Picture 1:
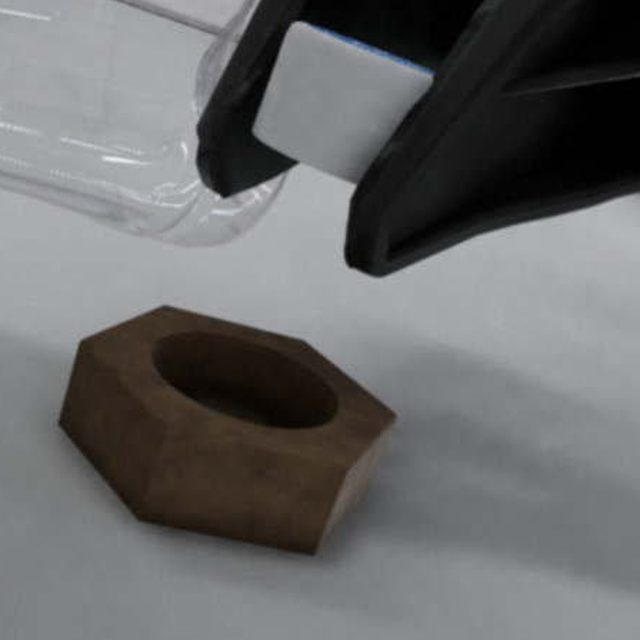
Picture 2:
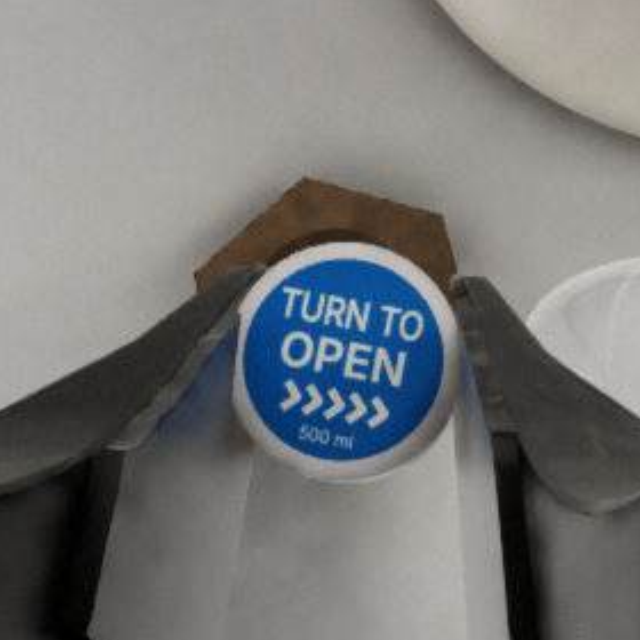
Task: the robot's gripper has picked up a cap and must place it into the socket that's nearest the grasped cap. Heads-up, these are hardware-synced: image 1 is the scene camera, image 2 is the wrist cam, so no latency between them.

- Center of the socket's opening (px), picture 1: [246, 377]
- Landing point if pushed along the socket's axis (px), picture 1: [274, 348]
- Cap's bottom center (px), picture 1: [338, 163]
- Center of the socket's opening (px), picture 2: [334, 313]
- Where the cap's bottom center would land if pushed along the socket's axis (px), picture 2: [365, 401]
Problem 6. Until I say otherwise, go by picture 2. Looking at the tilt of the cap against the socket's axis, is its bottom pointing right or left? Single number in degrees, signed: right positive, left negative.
0
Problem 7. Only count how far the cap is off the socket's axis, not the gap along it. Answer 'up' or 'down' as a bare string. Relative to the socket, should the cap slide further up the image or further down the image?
up
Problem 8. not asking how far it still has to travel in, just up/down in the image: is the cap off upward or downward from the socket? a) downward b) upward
a
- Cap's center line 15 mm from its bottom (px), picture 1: [372, 73]
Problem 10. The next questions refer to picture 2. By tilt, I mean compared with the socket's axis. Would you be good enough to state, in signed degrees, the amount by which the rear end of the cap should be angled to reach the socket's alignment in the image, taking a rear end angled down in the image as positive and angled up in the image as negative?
-3°
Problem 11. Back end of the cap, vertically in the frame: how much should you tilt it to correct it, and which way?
3°, up
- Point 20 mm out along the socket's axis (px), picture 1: [284, 264]
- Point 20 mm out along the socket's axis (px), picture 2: [323, 287]
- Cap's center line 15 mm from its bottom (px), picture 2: [344, 359]
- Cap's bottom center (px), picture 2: [352, 371]
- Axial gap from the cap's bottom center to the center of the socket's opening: 34.2 mm
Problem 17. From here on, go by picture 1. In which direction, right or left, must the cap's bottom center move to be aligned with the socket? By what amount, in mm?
Left, 2.9 mm
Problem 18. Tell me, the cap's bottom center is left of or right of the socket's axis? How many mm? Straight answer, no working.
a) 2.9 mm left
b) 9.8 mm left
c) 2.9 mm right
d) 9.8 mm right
c
